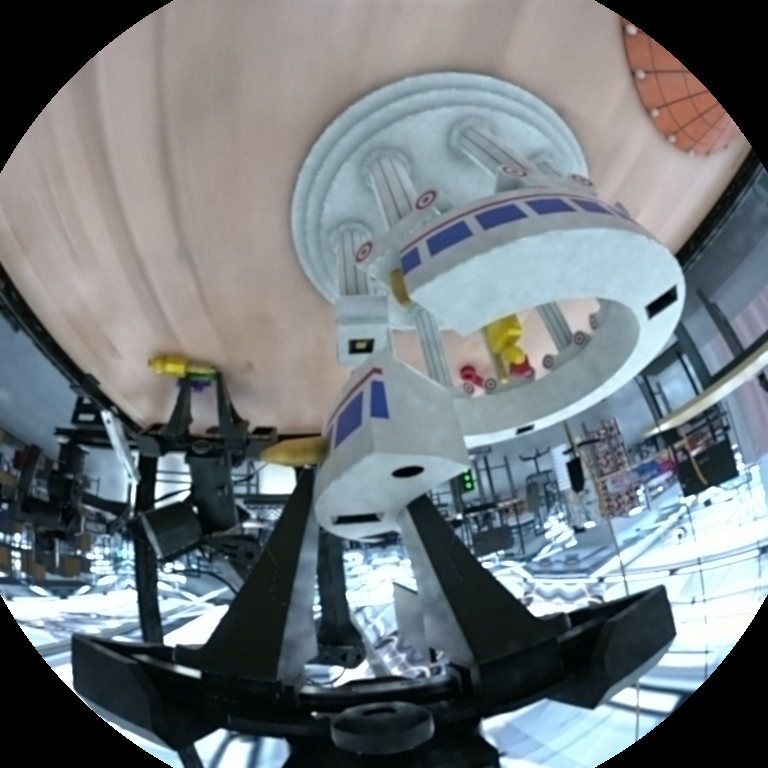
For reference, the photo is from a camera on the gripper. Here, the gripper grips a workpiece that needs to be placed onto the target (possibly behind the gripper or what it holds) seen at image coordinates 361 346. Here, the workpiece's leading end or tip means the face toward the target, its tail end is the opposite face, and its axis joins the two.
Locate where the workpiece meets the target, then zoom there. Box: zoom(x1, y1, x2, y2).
zoom(220, 260, 540, 580)
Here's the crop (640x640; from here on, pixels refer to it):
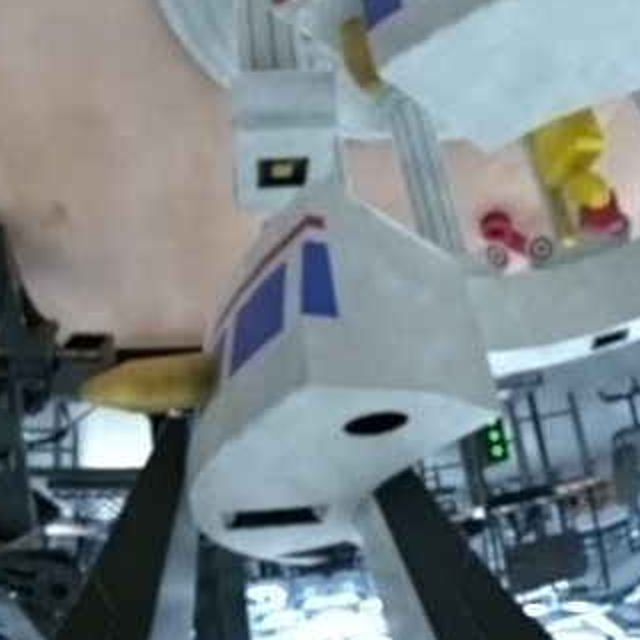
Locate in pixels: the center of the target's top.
[282, 173]
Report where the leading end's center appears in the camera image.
[304, 379]
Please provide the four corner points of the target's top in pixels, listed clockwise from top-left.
[230, 130], [338, 125], [325, 209], [236, 214]
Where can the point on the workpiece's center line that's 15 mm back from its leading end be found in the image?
[313, 450]
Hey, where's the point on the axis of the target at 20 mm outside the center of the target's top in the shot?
[290, 248]
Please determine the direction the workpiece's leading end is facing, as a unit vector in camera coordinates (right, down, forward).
[-0.12, -0.78, 0.62]
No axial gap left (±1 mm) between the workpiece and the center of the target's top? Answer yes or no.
no
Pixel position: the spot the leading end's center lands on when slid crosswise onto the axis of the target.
[305, 376]
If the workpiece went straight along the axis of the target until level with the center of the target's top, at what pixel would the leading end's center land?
[282, 178]
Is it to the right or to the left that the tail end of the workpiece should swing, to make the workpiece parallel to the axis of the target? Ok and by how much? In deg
0°
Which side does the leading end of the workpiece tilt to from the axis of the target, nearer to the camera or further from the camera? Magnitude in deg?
9° further
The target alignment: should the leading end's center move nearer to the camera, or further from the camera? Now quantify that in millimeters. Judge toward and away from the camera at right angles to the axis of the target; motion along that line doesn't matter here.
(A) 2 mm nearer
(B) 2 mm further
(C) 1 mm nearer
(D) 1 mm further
A
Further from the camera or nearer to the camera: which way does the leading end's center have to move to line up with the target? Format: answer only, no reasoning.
nearer
